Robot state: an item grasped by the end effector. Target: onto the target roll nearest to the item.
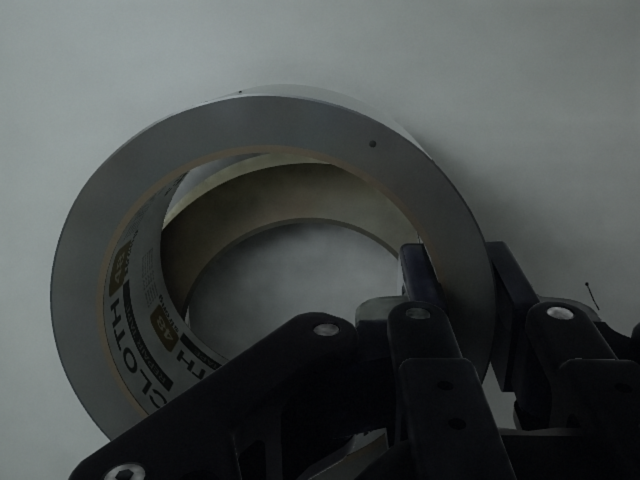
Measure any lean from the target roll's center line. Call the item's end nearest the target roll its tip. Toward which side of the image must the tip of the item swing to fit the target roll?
Left
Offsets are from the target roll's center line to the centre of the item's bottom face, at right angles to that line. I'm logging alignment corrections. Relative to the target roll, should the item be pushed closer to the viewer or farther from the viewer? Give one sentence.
It should be pushed farther from the viewer.
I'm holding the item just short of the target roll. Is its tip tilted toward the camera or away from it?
Away from the camera.
